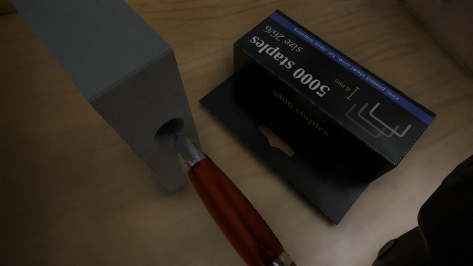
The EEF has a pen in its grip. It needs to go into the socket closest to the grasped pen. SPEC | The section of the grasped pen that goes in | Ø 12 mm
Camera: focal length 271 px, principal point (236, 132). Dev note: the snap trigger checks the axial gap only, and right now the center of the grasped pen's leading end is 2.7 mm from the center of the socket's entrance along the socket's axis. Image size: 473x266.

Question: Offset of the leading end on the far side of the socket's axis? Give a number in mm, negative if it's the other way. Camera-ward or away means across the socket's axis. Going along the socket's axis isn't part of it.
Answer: 0.4
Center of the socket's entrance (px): (169, 131)
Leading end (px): (175, 136)
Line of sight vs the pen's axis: 64°
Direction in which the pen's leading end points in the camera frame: [-0.62, -0.72, 0.33]
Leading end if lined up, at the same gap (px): (174, 136)
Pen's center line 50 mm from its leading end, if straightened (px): (272, 246)
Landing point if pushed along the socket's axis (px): (170, 131)
